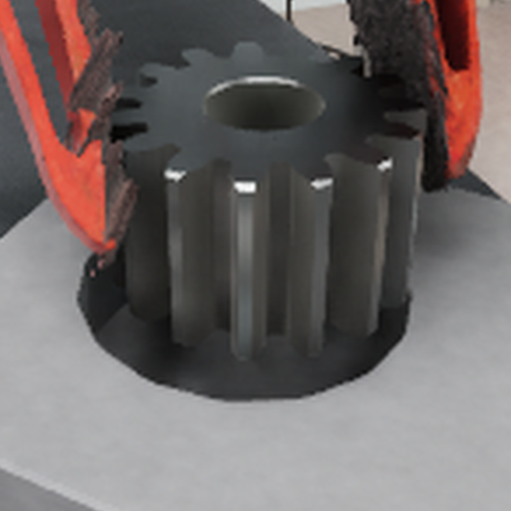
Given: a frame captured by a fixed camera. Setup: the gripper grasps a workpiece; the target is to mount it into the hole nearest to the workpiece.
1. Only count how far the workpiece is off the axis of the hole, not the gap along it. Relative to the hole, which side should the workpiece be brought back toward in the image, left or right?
Left
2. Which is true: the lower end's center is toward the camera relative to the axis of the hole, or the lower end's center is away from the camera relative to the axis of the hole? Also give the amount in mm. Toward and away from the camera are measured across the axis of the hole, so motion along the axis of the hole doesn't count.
2.7 mm away
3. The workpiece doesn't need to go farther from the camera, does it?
No, it doesn't.
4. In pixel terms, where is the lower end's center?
(262, 265)
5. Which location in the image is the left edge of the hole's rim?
(79, 277)
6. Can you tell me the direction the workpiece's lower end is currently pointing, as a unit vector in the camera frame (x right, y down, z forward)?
[0.10, 0.83, 0.55]
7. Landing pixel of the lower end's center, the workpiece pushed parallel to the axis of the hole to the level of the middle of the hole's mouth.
(261, 276)
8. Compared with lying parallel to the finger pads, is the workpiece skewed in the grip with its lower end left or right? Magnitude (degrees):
0.4 degrees right
